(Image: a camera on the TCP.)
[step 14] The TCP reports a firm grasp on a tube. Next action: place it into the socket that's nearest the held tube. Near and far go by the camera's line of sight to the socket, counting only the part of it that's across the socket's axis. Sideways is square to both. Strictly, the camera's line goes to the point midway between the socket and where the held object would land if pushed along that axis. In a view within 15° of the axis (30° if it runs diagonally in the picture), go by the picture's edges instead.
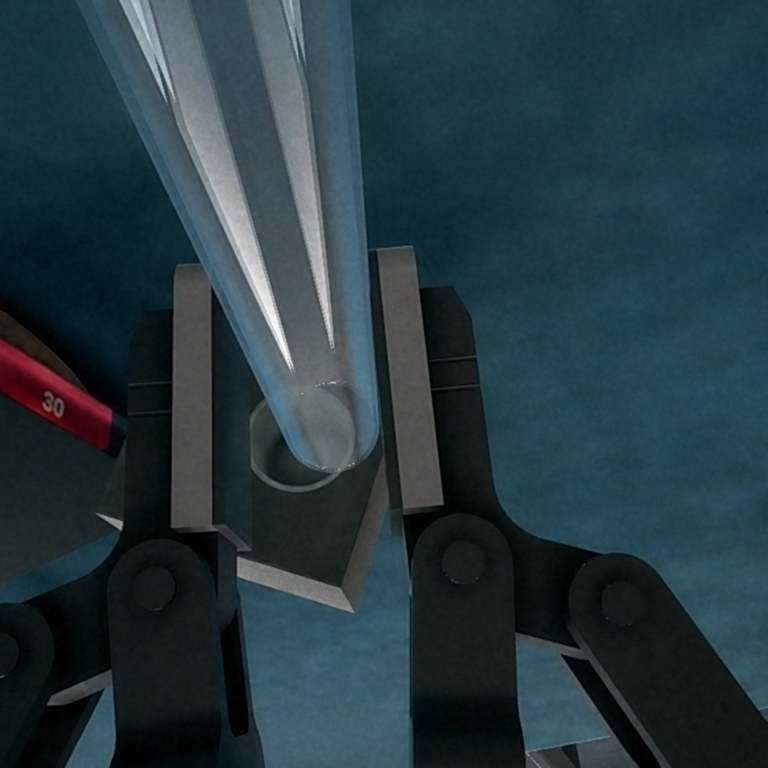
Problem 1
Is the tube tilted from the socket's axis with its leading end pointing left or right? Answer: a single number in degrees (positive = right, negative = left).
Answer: -0.3

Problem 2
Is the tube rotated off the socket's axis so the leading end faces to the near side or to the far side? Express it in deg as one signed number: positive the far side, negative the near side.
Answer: 3.7

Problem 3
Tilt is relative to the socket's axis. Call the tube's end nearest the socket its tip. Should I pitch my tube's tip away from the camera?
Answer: No.
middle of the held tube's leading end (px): (332, 426)
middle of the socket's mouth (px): (299, 437)
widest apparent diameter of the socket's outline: 101 px
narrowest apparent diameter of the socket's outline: 94 px
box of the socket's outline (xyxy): [249, 390, 349, 486]
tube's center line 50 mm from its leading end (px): (310, 343)
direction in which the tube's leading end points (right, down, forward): [0.01, 0.30, 0.95]
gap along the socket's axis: 2 mm
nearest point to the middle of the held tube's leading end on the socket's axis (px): (298, 435)
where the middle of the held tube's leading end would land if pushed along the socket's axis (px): (332, 429)
